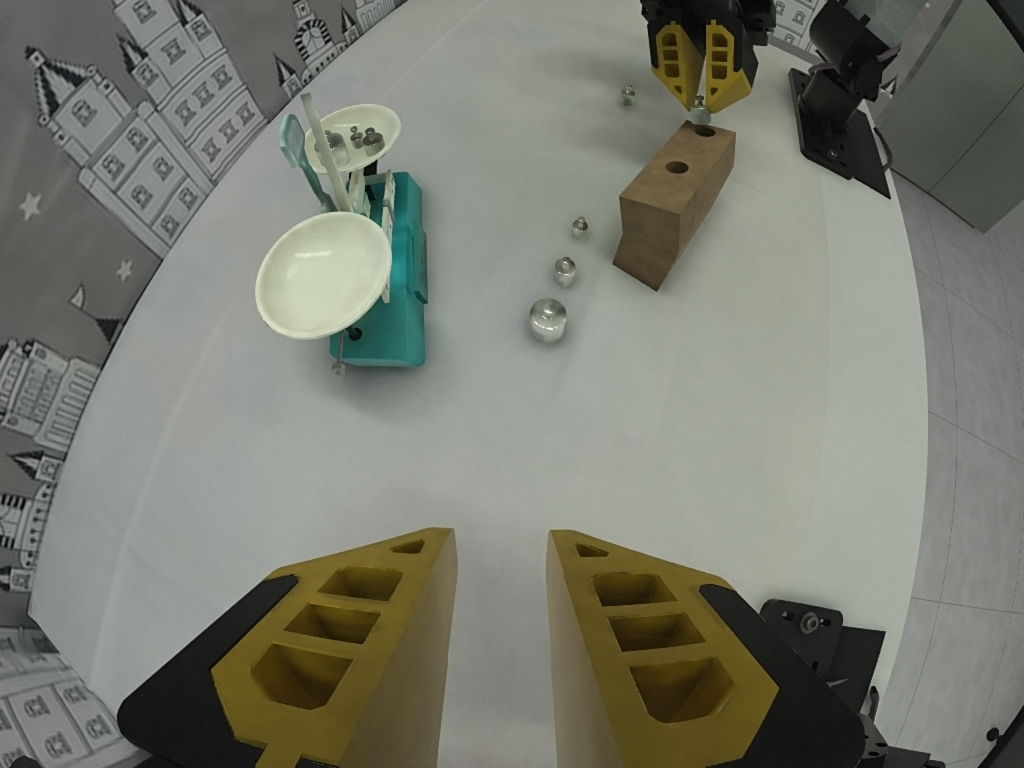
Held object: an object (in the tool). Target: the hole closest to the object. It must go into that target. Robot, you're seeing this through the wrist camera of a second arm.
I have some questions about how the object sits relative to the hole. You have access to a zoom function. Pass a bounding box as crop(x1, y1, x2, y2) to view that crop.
crop(650, 70, 750, 170)
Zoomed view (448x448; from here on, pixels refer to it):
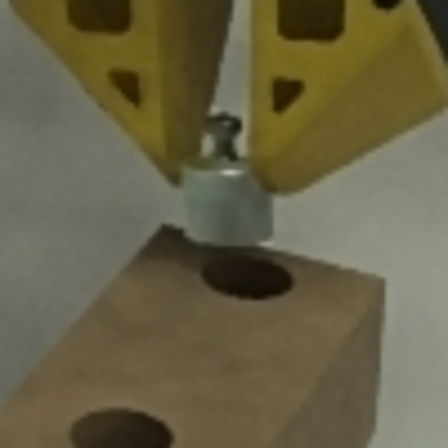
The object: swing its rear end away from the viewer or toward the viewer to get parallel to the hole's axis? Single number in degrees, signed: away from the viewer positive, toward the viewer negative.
-14
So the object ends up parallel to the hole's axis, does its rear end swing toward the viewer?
Yes
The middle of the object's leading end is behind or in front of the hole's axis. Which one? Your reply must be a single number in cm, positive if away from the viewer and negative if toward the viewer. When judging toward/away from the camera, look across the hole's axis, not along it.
+0.33
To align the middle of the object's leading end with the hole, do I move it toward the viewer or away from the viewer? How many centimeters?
Toward, 0.33 cm
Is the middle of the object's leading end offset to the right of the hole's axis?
No
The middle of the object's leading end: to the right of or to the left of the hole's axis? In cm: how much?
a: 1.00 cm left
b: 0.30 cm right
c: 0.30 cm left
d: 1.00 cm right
c
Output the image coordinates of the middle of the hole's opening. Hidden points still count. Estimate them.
(247, 277)
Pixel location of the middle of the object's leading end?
(229, 237)
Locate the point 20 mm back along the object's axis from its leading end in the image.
(222, 121)
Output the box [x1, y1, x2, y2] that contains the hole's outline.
[201, 256, 293, 299]
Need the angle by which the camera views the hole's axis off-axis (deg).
62°
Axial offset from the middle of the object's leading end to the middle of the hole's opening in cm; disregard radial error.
0.57 cm
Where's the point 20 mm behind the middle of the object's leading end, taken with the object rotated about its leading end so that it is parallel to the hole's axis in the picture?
(229, 130)
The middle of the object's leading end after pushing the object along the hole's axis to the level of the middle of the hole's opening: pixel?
(229, 266)
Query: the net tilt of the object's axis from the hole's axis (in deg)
14°
